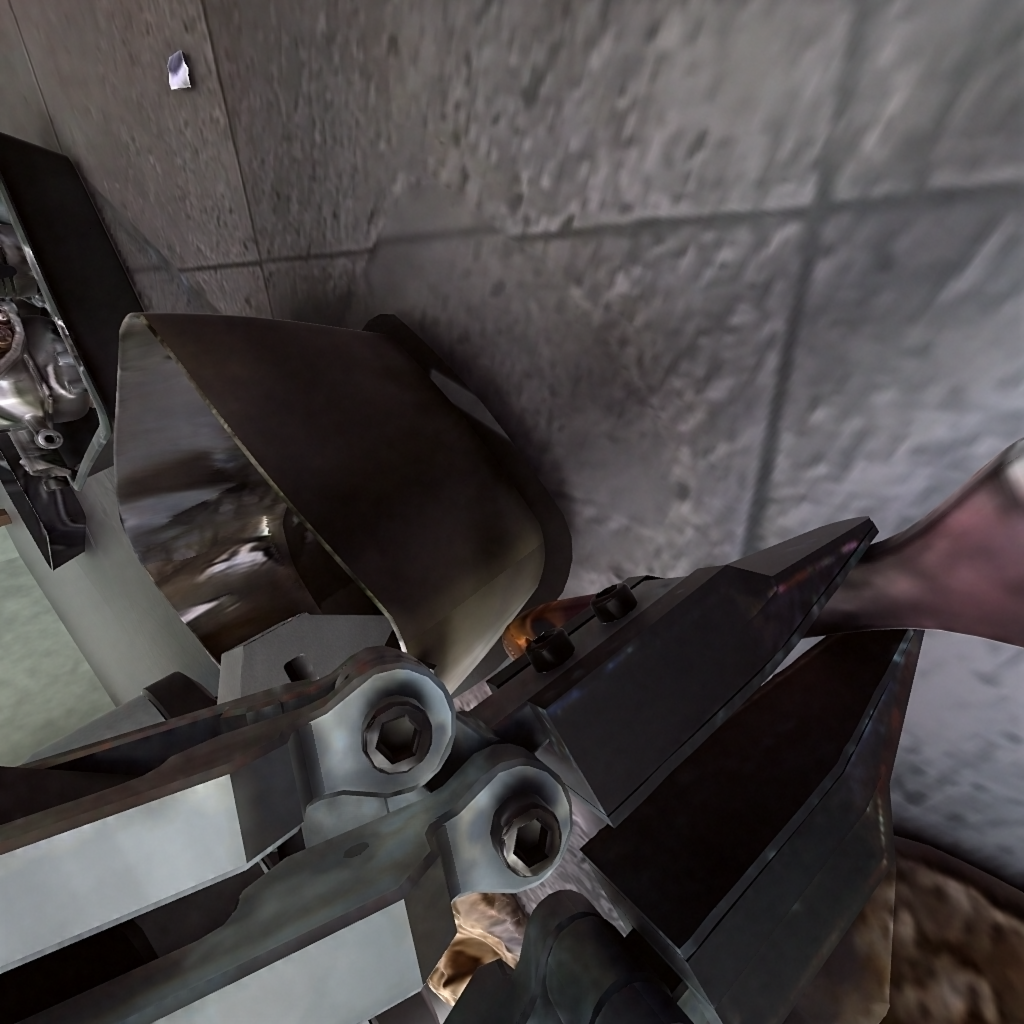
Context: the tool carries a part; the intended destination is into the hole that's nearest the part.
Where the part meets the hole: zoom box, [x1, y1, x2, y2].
[190, 470, 590, 870]
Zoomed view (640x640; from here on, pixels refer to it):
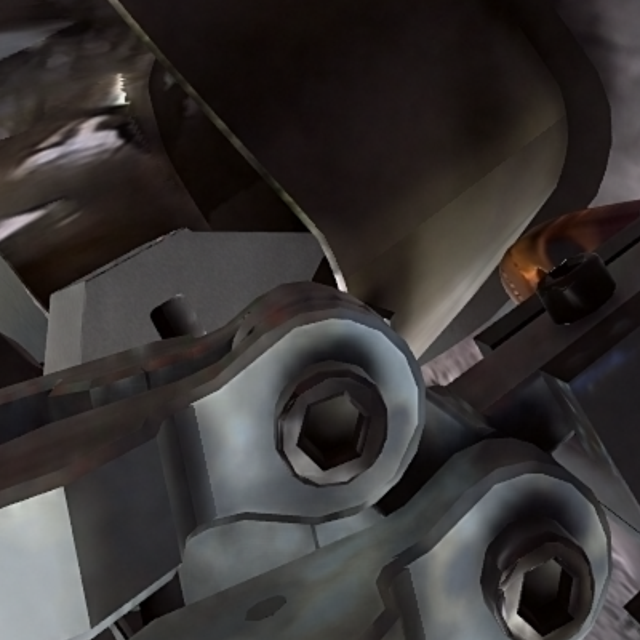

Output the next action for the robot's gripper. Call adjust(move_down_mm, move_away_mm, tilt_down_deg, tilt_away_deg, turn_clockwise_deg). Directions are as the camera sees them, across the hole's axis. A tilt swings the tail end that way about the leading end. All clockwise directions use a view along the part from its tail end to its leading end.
adjust(-0.2, -3.1, 0, 7, 1)
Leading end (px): (515, 279)
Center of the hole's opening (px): (182, 331)
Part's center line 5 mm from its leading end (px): (530, 276)
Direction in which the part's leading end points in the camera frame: [-0.54, 0.30, 0.78]
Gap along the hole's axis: 173 mm
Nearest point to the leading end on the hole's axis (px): (502, 280)
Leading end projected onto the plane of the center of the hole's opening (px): (191, 330)
